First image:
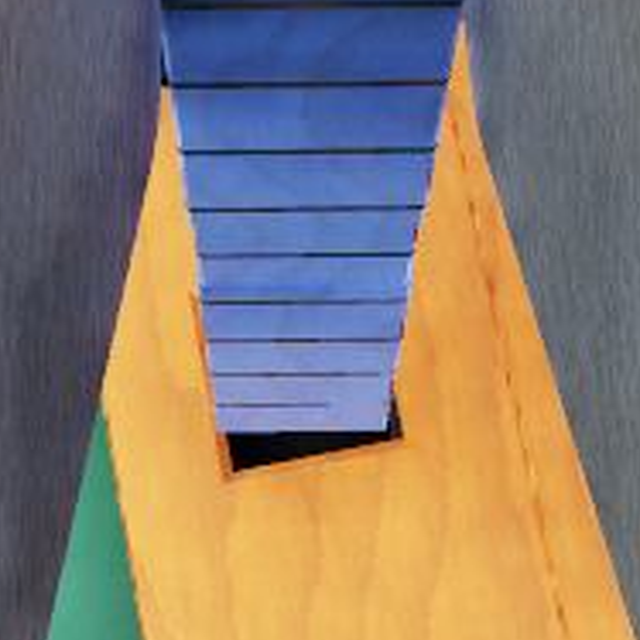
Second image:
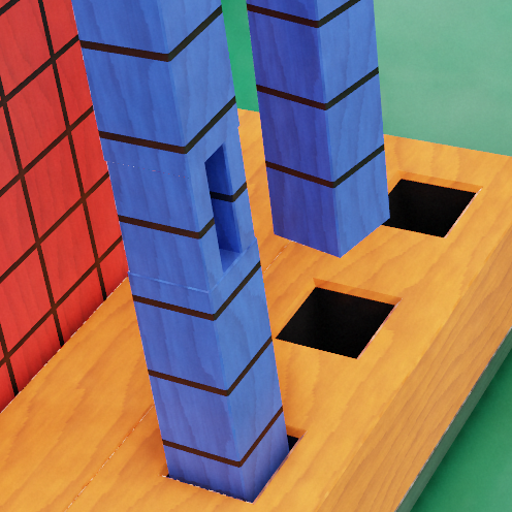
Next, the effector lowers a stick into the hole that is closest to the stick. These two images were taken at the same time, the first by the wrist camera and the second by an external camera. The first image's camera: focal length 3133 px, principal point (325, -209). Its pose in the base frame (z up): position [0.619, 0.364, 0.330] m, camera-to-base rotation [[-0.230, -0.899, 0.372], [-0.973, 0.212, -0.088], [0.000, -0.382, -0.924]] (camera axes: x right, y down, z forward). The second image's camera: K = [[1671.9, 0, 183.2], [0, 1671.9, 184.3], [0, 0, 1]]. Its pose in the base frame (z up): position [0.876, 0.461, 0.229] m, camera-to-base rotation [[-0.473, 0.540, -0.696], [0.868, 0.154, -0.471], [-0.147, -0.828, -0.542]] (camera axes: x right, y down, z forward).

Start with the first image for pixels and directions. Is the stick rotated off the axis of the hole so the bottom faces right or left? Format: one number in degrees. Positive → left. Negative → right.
1

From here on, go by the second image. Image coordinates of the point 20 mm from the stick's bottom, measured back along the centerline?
(321, 122)

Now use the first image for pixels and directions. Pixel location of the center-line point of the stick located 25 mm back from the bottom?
(301, 289)

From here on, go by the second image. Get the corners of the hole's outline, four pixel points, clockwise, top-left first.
(313, 280), (398, 299), (357, 356), (270, 335)

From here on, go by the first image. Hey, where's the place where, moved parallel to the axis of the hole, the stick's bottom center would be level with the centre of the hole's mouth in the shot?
(302, 390)

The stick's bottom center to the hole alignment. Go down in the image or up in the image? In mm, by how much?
2.1 mm up

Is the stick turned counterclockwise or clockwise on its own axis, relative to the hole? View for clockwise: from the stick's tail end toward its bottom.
clockwise

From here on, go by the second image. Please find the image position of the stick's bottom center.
(331, 226)

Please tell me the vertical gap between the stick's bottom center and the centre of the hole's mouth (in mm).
17.7

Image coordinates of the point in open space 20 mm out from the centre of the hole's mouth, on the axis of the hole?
(322, 221)

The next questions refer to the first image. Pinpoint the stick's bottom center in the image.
(300, 347)

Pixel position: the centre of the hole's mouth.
(302, 367)

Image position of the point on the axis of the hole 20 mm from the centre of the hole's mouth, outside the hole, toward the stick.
(300, 316)

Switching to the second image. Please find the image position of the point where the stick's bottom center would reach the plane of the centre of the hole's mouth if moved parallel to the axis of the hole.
(342, 310)

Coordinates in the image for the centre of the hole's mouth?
(334, 317)

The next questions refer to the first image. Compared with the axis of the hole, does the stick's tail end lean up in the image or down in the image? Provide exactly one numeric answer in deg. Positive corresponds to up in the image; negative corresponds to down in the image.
-2

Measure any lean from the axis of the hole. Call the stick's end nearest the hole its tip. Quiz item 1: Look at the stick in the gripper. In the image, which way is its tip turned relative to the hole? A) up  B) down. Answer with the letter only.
A
